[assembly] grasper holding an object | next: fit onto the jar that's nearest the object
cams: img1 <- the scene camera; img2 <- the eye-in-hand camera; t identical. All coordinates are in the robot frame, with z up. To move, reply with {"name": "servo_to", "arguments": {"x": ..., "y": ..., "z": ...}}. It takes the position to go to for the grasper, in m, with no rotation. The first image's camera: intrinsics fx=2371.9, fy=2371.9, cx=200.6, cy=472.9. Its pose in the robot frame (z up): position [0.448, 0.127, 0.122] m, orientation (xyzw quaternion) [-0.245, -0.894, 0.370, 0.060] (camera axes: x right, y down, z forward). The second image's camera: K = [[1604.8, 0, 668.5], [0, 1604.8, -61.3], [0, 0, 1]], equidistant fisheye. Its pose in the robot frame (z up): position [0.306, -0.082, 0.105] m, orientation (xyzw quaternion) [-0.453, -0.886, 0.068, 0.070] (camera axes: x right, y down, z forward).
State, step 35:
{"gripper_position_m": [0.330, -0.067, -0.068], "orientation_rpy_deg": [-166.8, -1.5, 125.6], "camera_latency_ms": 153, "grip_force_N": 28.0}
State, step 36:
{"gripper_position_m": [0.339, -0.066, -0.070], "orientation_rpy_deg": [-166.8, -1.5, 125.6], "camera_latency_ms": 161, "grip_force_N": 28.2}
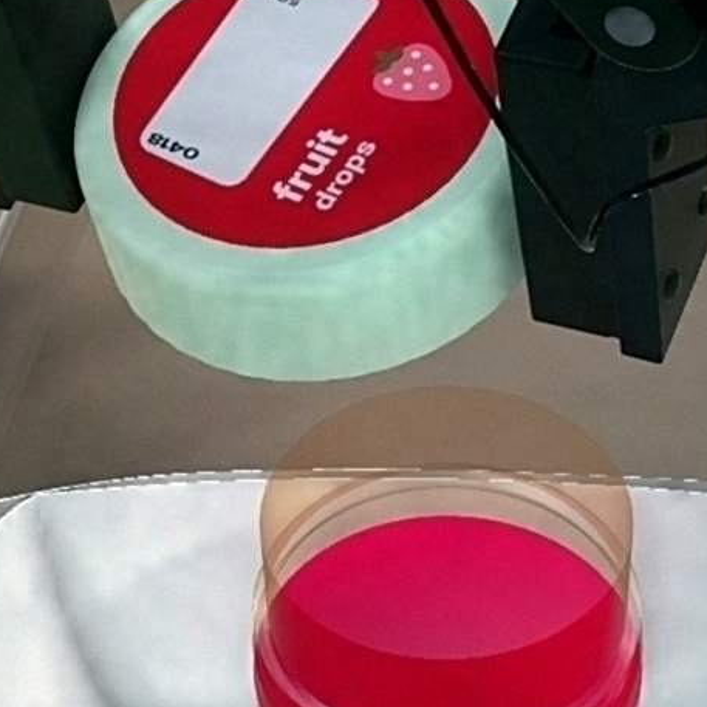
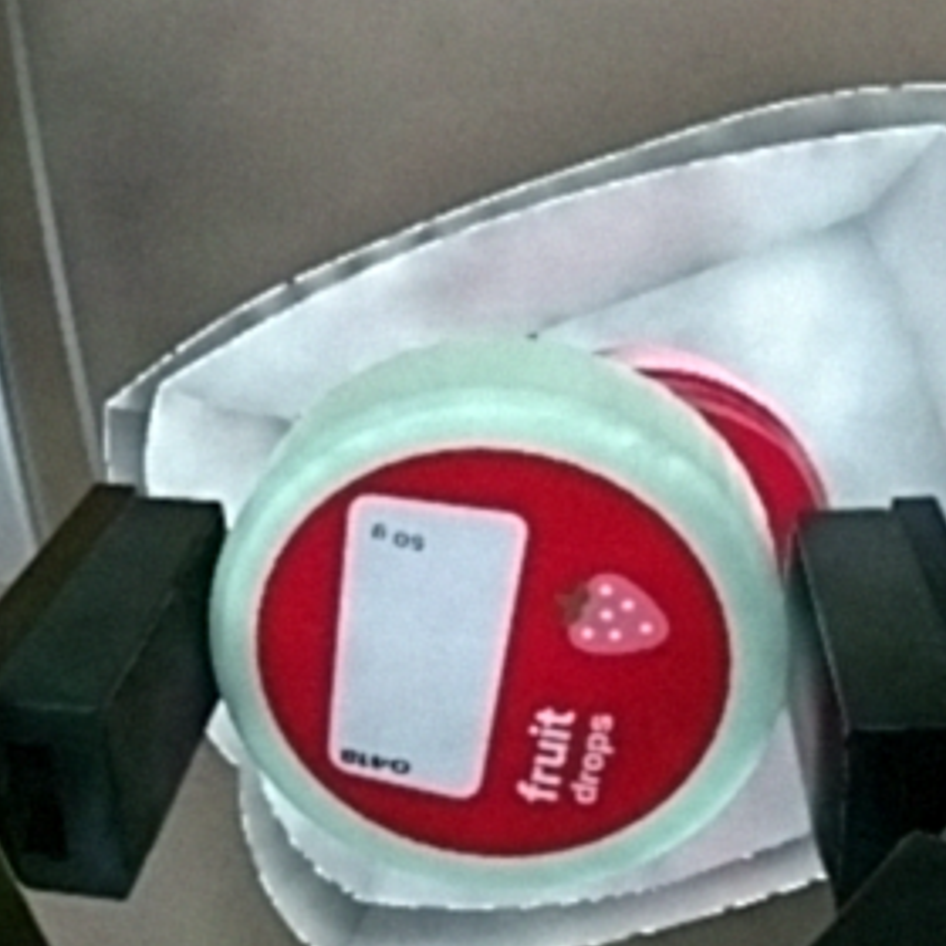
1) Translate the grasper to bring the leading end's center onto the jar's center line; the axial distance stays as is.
{"name": "servo_to", "arguments": {"x": 0.335, "y": -0.046, "z": -0.070}}

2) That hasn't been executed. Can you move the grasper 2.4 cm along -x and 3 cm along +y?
{"name": "servo_to", "arguments": {"x": 0.315, "y": -0.036, "z": -0.070}}

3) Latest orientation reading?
[-166.8, -1.5, 125.6]
